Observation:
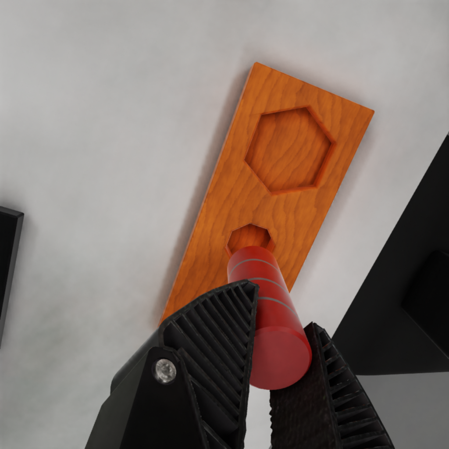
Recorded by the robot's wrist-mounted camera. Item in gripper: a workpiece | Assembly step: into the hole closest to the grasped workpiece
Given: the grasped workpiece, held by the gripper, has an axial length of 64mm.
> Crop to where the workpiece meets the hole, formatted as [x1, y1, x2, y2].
[140, 160, 370, 390]
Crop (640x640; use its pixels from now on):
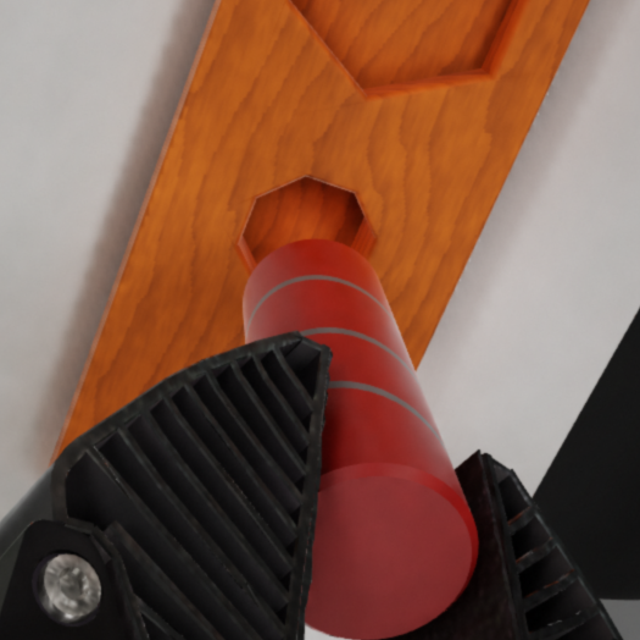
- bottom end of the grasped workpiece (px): [312, 301]
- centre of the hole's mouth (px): [307, 243]
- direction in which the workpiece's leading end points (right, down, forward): [-0.03, -0.33, 0.94]
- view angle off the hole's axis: 22 degrees
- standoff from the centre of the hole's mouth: 3.1 cm
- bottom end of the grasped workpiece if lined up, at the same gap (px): [326, 308]
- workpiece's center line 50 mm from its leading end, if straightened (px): [357, 473]
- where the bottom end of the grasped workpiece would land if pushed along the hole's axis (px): [295, 237]
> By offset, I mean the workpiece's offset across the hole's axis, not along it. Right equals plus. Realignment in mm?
2 mm
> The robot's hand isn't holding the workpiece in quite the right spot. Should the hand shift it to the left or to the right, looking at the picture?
It should shift it to the right.
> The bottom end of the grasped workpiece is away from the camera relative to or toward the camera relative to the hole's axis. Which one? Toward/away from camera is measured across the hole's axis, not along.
toward
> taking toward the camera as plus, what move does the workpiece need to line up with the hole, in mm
-2 mm
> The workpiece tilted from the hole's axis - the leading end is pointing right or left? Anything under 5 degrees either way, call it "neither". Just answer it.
neither
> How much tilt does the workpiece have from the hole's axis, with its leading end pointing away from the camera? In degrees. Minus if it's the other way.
-1
